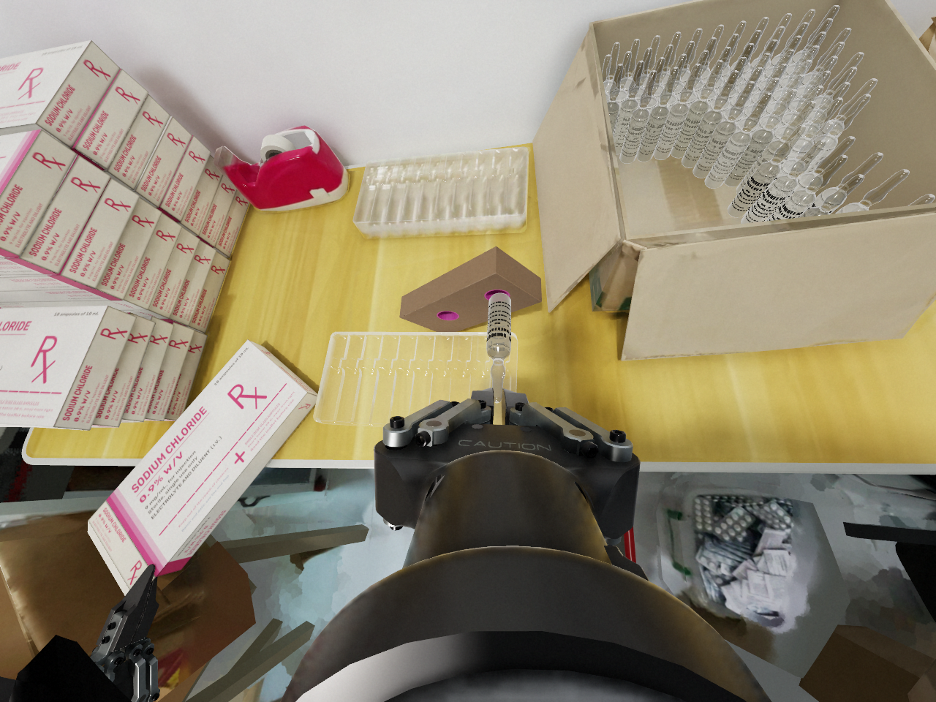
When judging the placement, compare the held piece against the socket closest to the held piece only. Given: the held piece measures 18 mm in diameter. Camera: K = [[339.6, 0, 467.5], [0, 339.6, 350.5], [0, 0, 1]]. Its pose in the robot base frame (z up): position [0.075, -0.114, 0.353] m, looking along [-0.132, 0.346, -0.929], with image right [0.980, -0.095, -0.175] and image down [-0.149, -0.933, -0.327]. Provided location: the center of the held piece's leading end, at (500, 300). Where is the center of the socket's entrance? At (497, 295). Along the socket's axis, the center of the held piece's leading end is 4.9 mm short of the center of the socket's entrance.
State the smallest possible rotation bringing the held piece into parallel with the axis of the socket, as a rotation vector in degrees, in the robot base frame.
[18, -2, -1]
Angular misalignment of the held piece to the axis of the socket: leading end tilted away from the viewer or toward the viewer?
away
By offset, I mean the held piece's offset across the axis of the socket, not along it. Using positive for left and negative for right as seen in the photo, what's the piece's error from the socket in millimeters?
-2 mm
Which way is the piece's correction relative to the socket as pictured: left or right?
Left
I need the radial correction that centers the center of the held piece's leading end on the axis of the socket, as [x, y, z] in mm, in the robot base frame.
[-2.5, 0.3, -1.6]
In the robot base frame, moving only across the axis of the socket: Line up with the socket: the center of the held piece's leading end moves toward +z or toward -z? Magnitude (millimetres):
-z, 2 mm
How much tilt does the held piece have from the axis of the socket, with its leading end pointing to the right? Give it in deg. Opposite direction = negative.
1.0
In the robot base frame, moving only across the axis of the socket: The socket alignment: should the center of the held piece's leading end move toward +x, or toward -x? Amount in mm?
-x, 2 mm
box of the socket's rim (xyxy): [485, 290, 508, 301]
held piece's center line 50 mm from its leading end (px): (498, 349)
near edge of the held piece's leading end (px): (500, 292)
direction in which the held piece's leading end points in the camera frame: [0.08, -0.80, 0.60]
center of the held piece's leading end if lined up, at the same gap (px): (497, 301)
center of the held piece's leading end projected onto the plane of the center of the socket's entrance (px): (500, 294)
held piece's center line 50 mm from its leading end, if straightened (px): (499, 358)
